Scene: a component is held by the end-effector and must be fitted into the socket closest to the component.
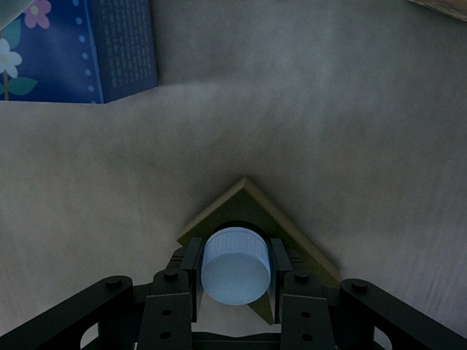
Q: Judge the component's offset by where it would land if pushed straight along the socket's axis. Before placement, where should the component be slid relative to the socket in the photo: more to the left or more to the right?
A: It should be slid more to the right.
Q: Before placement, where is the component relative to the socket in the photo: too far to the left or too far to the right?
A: It's too far to the left.
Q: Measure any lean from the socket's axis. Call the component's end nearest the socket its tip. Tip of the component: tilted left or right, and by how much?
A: Left by 8°
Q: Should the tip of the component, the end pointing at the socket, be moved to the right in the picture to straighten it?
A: Yes
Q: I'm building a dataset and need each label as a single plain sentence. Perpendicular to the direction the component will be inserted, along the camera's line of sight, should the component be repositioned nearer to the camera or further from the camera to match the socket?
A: It should be repositioned further from the camera.
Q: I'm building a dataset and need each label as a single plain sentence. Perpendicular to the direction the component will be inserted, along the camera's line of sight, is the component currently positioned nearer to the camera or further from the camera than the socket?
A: It is positioned nearer to the camera.
